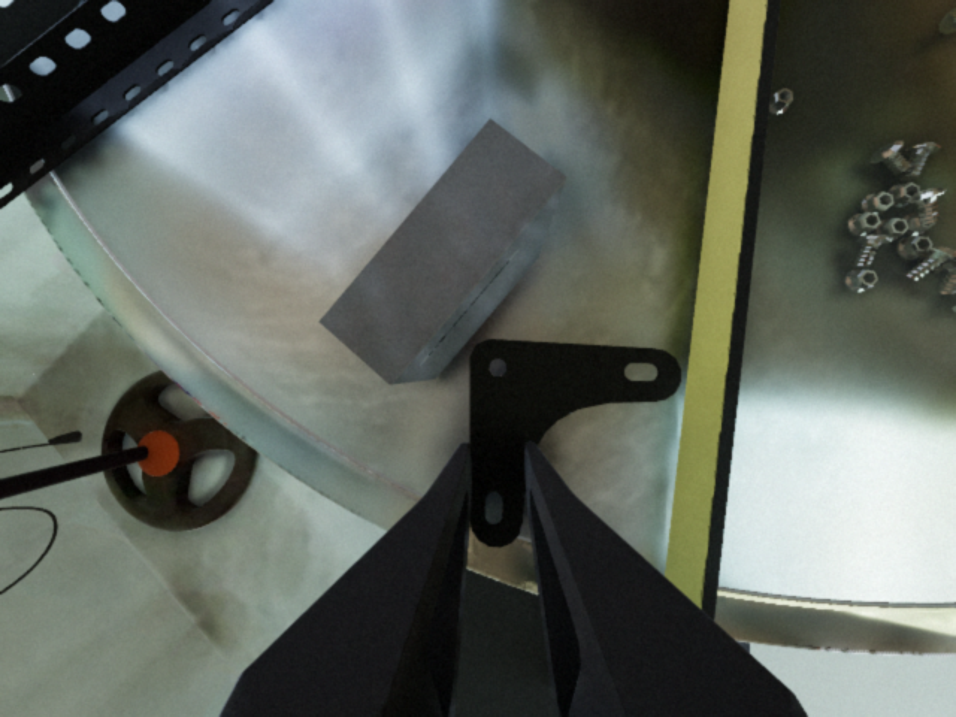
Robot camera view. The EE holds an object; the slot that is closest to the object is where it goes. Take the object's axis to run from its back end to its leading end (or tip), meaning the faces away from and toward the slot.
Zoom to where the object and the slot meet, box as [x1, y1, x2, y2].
[300, 110, 690, 500]
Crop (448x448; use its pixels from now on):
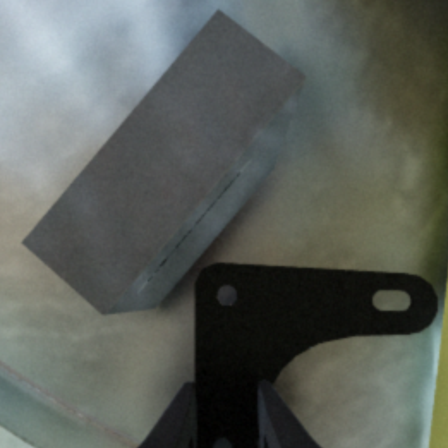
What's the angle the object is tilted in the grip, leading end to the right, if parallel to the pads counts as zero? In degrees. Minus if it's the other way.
-42
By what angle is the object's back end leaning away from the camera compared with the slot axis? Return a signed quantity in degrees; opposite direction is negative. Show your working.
If it were straight, the object would be seen about 84° from end-on
It's seen about 85° from end-on
Its back end leans 85 - 84 = 1° further from the camera, so its leading end points nearer to the camera
So: +1
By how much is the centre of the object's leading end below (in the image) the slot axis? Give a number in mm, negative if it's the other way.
+8.5
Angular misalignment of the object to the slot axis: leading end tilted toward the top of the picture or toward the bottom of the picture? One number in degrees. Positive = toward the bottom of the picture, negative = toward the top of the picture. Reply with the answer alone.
-6
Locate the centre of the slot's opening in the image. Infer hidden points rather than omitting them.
(193, 226)
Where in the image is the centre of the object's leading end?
(202, 269)
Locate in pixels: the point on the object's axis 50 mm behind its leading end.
(312, 386)
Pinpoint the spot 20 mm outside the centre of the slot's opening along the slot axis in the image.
(242, 267)
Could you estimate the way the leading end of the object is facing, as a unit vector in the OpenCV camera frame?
[-0.68, -0.73, 0.05]
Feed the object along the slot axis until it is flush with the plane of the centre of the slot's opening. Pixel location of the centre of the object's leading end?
(176, 247)
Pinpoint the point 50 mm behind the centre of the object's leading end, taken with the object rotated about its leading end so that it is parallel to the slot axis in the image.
(326, 374)
